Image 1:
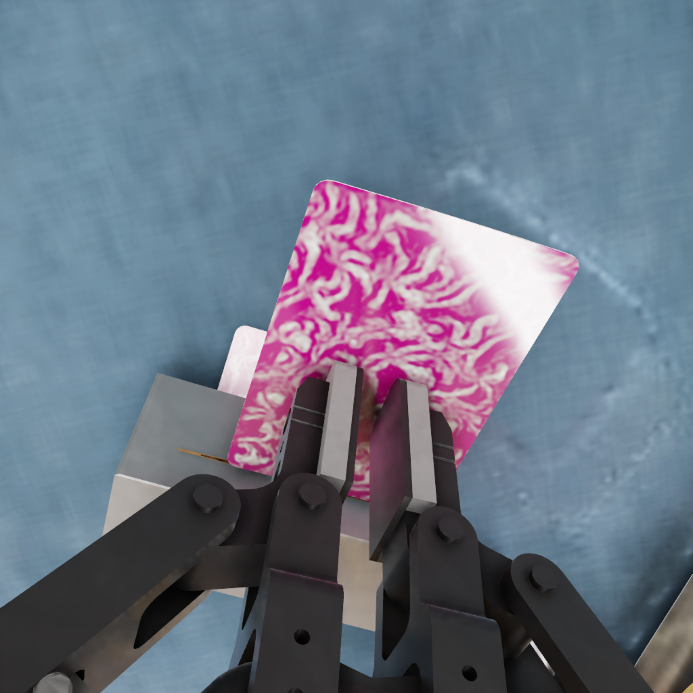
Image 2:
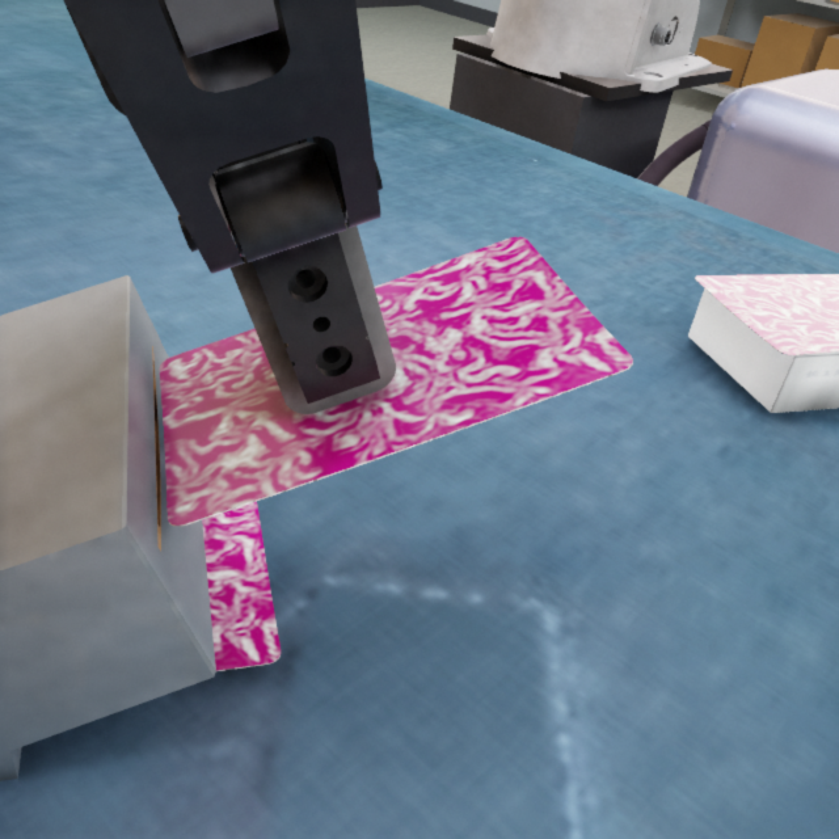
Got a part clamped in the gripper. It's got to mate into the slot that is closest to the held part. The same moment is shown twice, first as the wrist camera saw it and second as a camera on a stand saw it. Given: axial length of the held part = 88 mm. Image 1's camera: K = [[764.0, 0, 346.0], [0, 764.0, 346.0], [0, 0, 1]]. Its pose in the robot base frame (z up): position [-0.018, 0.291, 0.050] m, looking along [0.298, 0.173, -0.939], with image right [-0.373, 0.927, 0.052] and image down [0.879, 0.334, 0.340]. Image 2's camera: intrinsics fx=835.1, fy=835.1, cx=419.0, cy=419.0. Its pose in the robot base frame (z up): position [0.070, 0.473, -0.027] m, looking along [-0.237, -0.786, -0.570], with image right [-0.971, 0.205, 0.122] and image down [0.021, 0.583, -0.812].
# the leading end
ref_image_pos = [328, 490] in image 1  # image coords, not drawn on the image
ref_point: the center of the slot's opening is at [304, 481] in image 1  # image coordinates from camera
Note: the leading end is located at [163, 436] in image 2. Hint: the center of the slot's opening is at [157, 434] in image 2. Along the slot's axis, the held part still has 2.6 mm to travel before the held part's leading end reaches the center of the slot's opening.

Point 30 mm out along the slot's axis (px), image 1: [337, 405]
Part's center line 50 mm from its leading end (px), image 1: [390, 355]
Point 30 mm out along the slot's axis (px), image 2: [296, 387]
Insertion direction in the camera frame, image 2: [-0.94, 0.32, -0.09]
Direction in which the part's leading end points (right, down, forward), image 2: [-0.94, 0.34, -0.08]
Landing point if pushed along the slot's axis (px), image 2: [151, 440]
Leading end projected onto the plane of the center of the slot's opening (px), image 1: [325, 496]
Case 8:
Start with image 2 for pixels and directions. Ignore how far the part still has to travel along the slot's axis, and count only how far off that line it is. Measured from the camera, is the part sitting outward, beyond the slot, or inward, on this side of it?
Inward
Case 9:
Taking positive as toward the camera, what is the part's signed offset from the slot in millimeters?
+7.0 mm
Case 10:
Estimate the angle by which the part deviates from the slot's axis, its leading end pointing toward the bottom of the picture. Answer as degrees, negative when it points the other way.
+0.7
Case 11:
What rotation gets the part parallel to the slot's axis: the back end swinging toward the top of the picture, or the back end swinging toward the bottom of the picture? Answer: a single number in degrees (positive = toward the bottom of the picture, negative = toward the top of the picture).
+0.7
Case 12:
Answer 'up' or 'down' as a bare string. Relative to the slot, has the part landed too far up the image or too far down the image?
down
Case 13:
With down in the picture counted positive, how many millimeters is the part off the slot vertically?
0.8 mm
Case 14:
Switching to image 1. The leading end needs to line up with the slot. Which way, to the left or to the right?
Left
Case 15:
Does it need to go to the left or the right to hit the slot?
left
